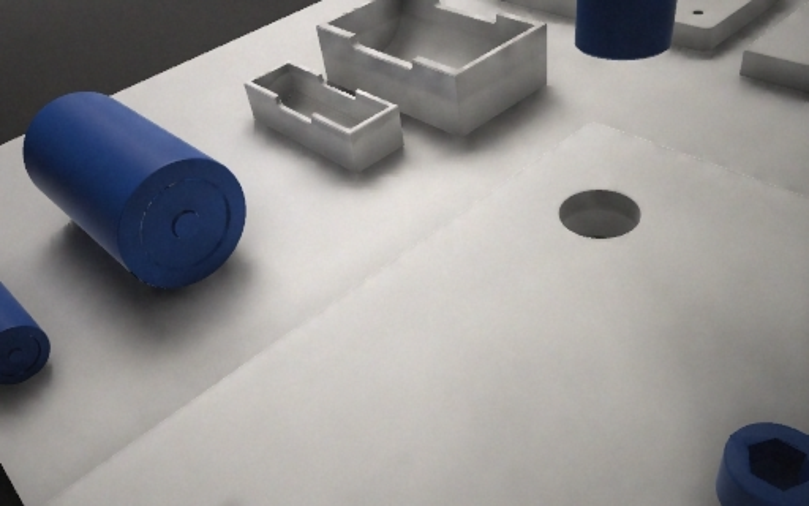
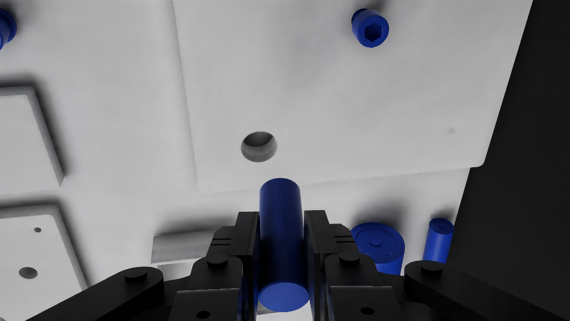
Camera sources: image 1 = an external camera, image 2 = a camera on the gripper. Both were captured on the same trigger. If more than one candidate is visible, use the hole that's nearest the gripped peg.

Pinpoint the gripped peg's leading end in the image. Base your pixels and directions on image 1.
(622, 45)

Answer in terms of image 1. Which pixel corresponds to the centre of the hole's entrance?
(599, 212)

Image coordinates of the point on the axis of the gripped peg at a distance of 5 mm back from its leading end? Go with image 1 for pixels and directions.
(624, 16)

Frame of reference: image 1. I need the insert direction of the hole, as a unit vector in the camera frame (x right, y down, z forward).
[0.13, 0.76, 0.64]

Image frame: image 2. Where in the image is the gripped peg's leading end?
(279, 192)

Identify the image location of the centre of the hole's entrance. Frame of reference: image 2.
(259, 147)

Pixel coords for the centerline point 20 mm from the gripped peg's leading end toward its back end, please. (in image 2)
(281, 229)

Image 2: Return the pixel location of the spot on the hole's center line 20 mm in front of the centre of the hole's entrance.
(264, 172)

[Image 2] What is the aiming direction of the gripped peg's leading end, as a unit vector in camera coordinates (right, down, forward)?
[-0.04, -0.61, 0.79]

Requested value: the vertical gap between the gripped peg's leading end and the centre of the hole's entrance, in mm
41.6 mm

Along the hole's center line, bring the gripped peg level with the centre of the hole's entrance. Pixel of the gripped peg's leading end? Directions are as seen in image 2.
(267, 137)

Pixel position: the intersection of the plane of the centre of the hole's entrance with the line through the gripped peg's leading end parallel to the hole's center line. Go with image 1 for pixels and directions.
(609, 230)

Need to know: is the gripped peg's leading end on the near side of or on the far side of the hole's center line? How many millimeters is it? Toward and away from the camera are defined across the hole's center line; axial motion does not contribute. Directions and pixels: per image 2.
near side, 4.6 mm

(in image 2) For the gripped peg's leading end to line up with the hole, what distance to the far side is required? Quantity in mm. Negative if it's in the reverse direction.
4.6

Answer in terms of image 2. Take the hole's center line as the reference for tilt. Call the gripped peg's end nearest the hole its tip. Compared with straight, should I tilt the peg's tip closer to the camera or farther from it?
Farther from the camera.

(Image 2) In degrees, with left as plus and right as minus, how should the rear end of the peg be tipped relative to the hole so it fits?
-7°

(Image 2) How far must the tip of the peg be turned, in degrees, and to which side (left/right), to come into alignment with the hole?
7 degrees, left

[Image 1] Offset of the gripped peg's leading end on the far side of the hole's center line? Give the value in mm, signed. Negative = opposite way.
-6.0

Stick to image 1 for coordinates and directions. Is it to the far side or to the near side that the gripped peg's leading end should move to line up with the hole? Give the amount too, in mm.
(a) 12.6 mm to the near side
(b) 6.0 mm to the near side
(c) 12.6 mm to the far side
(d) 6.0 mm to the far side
d
